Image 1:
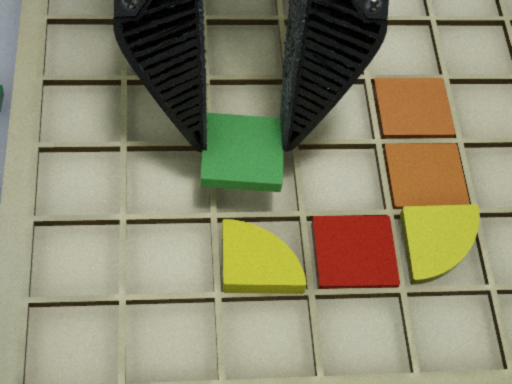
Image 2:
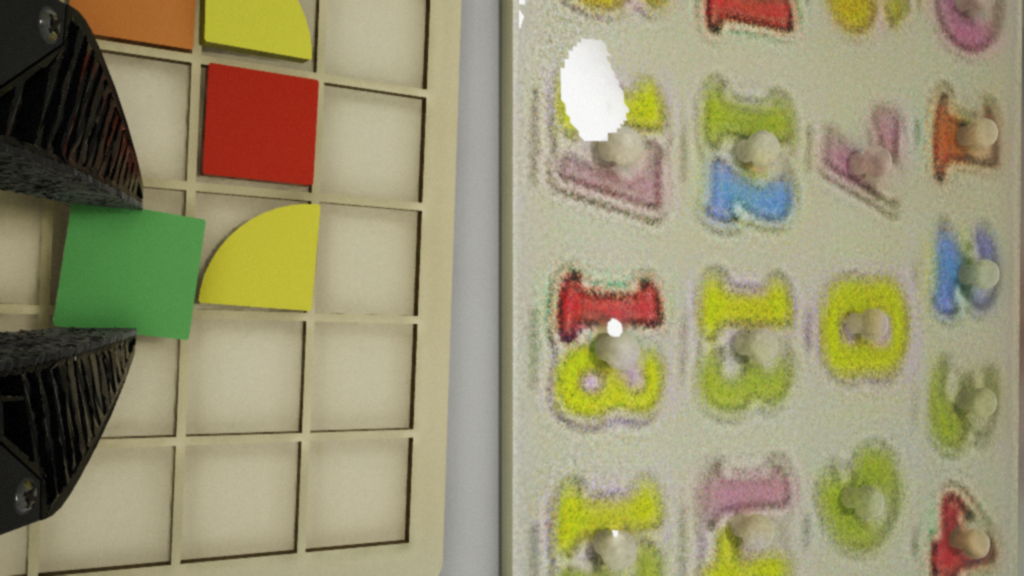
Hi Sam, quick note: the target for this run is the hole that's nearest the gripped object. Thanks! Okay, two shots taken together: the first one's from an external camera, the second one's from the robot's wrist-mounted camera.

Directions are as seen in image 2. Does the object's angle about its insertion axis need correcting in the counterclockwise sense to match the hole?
Yes.

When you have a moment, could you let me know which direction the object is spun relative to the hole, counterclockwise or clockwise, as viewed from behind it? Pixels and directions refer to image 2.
Clockwise

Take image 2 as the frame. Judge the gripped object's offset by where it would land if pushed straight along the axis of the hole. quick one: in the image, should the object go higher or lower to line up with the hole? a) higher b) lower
a

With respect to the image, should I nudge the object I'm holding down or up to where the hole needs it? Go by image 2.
up

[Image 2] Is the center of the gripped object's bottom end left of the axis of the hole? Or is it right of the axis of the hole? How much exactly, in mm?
1 mm right

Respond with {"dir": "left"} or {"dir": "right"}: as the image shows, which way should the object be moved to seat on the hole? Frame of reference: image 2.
{"dir": "left"}

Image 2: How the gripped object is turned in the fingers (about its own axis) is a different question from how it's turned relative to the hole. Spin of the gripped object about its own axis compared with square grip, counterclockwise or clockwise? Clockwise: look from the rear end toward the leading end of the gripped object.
Clockwise

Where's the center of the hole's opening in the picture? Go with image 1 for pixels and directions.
[255, 177]

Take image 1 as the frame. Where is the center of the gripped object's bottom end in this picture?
[242, 155]

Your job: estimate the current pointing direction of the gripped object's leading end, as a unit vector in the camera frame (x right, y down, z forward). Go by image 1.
[-0.08, 0.53, 0.84]

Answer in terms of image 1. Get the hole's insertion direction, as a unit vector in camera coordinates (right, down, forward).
[-0.08, 0.54, 0.84]

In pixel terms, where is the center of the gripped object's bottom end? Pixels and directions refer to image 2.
[130, 270]

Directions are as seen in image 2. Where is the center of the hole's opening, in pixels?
[120, 245]

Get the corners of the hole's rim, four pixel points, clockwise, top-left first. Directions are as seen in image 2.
[54, 178], [187, 189], [181, 309], [48, 305]

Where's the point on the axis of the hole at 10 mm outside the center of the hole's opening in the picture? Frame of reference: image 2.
[123, 244]

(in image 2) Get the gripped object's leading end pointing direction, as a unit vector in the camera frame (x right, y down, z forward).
[-0.47, -0.01, 0.88]

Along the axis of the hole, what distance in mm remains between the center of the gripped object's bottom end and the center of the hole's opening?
15 mm

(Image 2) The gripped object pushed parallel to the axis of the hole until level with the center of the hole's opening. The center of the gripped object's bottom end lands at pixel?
[125, 271]

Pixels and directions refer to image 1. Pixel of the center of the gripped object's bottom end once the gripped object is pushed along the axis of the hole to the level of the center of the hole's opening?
[239, 180]
